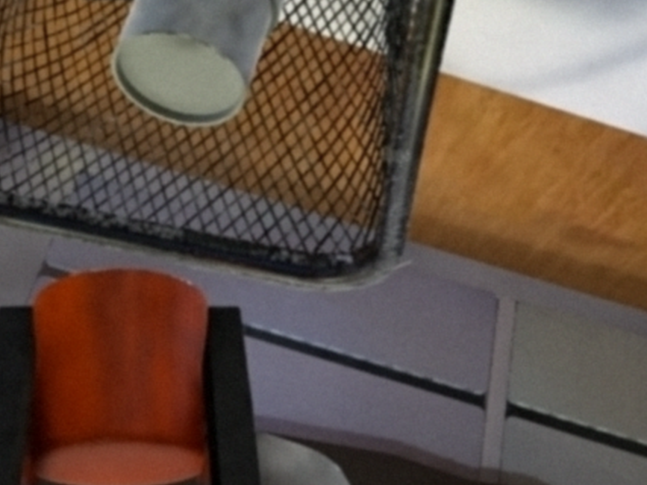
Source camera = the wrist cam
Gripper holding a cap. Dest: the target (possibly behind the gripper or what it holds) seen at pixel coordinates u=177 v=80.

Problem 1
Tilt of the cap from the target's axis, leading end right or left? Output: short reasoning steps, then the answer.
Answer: Leading end at (121, 306)
20 mm back along its center line: (119, 431)
If it were straight, that would be at (79, 424)
The difference has a component of 40.8 px right
At about 6.81 px/mm, that's 40.8 / 6.81 = 6.0 mm
Its back end leans asin(6.0 / 20) = 17° that way, so its leading end points left
Answer: left

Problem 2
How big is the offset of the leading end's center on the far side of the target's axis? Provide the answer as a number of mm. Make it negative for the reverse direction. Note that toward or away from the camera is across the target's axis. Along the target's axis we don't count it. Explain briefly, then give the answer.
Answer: Leading end at (121, 306), target at (177, 80)
Gap along the axis ≈ 38.5 mm
Pushed straight on, it lands at (186, 120)
Its miss has a component of 34.3 px away from the camera
Scale that way ≈ 3.48 px/mm
Offset = 34.3 / 3.48 = 9.9 mm
Answer: 9.9

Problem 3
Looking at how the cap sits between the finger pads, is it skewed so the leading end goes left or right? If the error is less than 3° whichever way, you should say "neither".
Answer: neither

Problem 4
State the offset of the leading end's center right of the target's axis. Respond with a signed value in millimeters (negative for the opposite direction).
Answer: 3.9

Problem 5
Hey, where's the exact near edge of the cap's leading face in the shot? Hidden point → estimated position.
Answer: (135, 268)

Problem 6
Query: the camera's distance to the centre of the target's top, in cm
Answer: 16.2 cm

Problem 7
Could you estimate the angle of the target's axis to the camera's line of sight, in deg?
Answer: 52°

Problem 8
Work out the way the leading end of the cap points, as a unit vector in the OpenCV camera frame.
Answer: [-0.03, -0.86, 0.51]

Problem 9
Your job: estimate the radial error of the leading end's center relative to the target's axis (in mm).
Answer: 10.6 mm
